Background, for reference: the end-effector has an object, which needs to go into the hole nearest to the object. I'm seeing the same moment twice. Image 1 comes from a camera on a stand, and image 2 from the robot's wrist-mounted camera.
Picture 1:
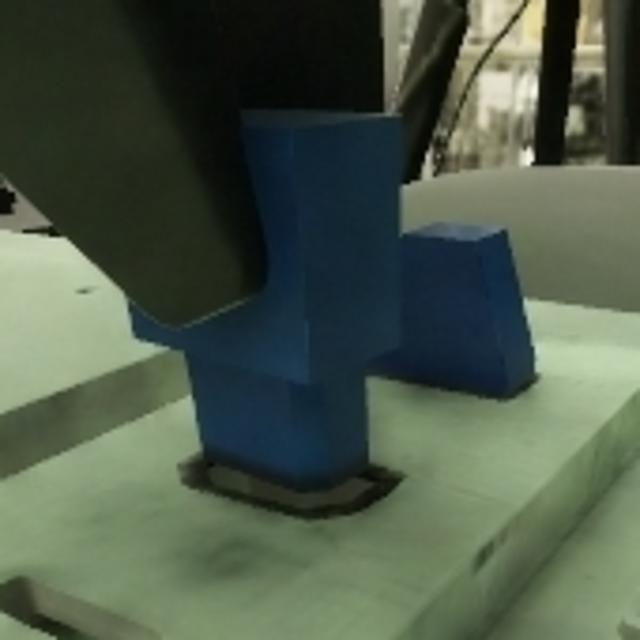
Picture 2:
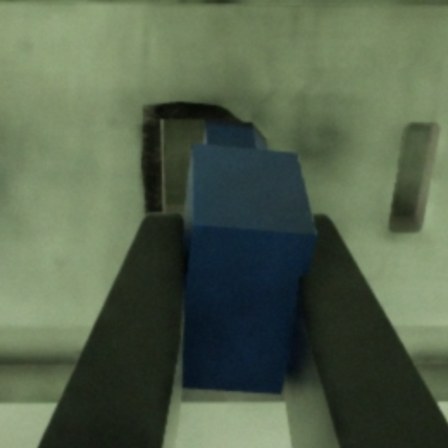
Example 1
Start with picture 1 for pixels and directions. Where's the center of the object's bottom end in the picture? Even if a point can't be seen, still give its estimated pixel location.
(277, 460)
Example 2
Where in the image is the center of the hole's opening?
(282, 476)
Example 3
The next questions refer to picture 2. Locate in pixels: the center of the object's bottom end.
(228, 179)
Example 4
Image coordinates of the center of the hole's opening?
(198, 181)
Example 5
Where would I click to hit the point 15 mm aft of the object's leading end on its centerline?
(234, 247)
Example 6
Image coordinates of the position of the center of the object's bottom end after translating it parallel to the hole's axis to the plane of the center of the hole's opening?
(227, 164)
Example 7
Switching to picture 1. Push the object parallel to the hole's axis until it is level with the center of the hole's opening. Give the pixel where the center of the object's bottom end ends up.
(281, 497)
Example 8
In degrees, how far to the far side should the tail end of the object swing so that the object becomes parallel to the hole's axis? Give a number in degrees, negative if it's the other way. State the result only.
0.5
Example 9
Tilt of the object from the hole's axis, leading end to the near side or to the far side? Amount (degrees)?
Far side, 0.5°
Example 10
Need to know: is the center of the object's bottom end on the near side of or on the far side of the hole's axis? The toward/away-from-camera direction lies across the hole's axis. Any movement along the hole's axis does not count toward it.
Near side
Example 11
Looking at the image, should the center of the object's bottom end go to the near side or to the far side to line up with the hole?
Far side
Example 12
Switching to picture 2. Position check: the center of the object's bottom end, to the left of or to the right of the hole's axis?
Right
